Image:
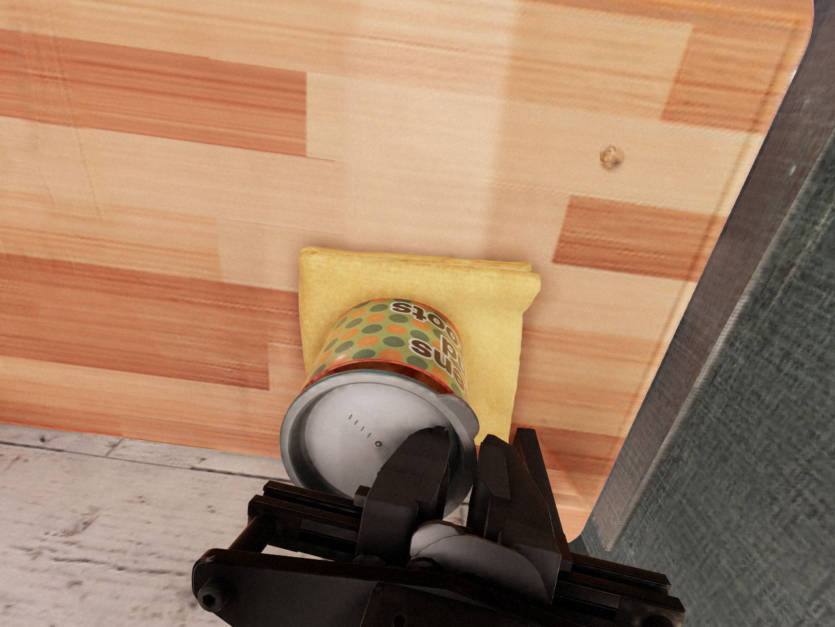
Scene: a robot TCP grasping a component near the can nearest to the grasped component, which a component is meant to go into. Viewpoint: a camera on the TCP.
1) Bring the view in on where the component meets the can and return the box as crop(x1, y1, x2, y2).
crop(170, 257, 540, 627)
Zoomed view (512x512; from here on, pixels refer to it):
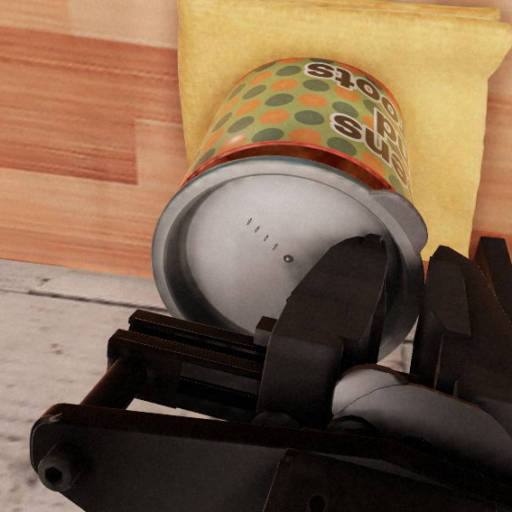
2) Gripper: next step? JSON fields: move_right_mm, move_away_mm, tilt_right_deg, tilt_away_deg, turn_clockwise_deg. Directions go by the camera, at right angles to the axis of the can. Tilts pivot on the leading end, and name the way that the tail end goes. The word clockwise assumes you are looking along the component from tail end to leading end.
{"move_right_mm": -0.3, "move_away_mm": -1.6, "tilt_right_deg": 4, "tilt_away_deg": 3, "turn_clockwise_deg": 0}
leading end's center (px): (289, 261)
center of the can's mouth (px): (291, 247)
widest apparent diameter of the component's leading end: 224 px
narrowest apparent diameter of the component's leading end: 176 px
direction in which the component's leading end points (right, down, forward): [0.11, -0.37, 0.92]
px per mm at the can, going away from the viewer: 3.0
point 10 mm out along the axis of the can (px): (285, 277)
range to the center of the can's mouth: 14.8 cm
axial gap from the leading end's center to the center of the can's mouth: 3 mm
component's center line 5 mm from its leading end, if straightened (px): (287, 277)
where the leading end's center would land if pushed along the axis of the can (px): (291, 252)
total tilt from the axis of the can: 5.0°
